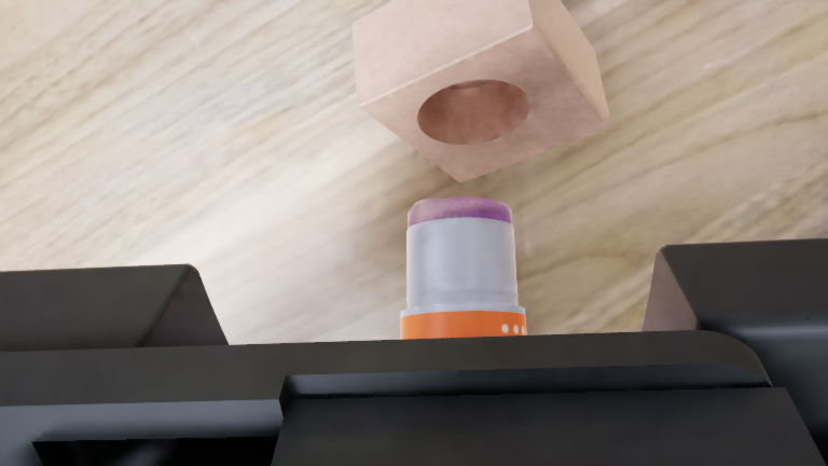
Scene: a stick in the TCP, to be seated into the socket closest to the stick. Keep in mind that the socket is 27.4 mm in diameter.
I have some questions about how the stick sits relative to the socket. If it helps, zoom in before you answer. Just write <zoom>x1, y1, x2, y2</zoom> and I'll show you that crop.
<zoom>290, 30, 630, 370</zoom>
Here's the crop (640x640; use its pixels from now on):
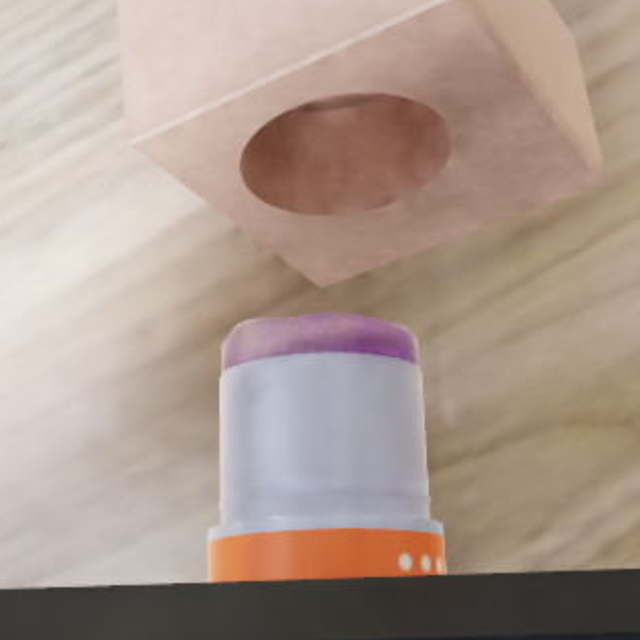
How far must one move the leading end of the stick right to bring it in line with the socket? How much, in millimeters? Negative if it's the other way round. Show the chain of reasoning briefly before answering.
Leading end at (317, 330), socket at (345, 158)
Gap along the axis ≈ 24.4 mm
Pushed straight in, it lands at (296, 161)
Its miss has a component of 49.1 px left
Scale that way ≈ 7.82 px/mm
Offset = 49.1 / 7.82 = 6.3 mm
So: +6.3
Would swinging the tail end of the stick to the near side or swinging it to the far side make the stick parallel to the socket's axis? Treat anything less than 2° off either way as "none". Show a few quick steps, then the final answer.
If it were straight, the stick would be seen about 63° from end-on
It's seen about 75° from end-on
Its tail end leans 75 - 63 = 12° to the far side, so its leading end points to the near side
So: Near side
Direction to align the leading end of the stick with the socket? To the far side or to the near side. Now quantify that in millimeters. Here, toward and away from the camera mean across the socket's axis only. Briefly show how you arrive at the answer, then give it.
Leading end at (317, 330), socket at (345, 158)
Gap along the axis ≈ 24.4 mm
Pushed straight in, it lands at (296, 161)
Its miss has a component of 3.7 px to the near side
Scale that way ≈ 4.35 px/mm
Offset = 3.7 / 4.35 = 0.9 mm
So: Far side, 0.9 mm
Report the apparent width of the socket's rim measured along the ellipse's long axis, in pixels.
214 px
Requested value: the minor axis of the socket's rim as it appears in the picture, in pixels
118 px
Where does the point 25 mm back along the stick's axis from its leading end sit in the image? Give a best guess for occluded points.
(324, 537)
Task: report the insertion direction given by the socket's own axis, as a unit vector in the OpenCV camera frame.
[-0.08, -0.90, 0.42]
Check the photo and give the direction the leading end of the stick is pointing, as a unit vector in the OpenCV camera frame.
[-0.02, -0.98, 0.22]
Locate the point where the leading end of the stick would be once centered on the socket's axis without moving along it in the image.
(369, 326)
